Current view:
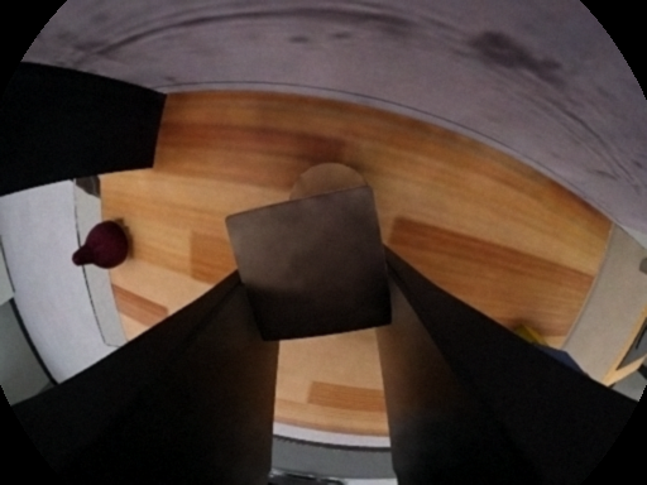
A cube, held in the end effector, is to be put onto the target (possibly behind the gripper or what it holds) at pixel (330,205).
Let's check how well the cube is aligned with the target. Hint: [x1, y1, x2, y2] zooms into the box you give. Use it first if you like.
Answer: [190, 140, 410, 360]
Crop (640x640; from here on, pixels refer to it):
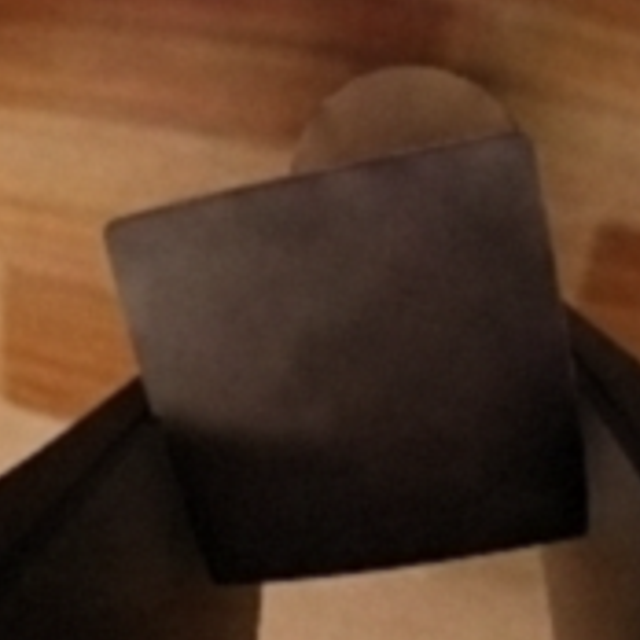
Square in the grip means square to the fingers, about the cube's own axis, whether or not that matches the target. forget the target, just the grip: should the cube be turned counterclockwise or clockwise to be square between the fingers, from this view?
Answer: clockwise
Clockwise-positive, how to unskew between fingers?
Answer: +7°
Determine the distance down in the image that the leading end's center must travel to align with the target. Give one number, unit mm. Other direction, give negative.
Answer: -8
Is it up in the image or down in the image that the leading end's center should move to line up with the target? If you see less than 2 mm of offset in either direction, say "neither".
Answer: Up
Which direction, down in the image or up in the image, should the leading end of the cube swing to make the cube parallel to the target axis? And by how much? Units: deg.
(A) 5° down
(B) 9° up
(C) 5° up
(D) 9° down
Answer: C
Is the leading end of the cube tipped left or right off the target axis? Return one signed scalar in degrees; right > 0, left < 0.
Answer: -1
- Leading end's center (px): [368, 336]
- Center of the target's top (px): [411, 190]
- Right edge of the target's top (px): [536, 192]
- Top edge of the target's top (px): [412, 64]
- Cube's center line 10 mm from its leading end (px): [356, 377]
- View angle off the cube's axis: 17°
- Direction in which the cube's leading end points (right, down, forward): [0.05, -0.23, 0.97]
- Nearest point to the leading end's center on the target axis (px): [397, 242]
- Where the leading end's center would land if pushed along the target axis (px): [390, 256]
